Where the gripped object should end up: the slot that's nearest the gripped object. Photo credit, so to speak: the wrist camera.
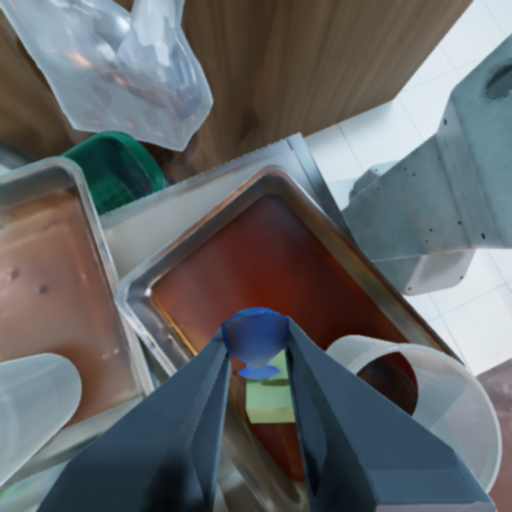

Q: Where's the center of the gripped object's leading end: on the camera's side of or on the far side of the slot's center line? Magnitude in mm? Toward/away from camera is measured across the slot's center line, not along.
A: Far side, 2.5 mm

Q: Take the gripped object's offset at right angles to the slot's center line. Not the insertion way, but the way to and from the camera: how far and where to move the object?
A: 2.5 mm closer to the camera

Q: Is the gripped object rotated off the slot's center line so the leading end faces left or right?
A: Left

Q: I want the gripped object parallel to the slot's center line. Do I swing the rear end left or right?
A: Left

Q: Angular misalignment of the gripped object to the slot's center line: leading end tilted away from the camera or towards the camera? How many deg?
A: Away, 9°

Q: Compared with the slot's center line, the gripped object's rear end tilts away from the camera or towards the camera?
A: Towards

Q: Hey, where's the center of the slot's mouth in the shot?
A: (281, 382)

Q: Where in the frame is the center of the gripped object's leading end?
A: (260, 377)

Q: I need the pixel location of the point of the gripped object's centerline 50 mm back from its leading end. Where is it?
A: (259, 363)

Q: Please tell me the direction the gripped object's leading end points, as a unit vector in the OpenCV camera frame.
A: [0.03, 0.66, 0.75]

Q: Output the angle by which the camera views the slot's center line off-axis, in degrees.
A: 17°

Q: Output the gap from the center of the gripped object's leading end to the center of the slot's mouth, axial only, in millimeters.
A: 5.2 mm

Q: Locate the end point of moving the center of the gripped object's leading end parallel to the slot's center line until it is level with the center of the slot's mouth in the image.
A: (260, 379)
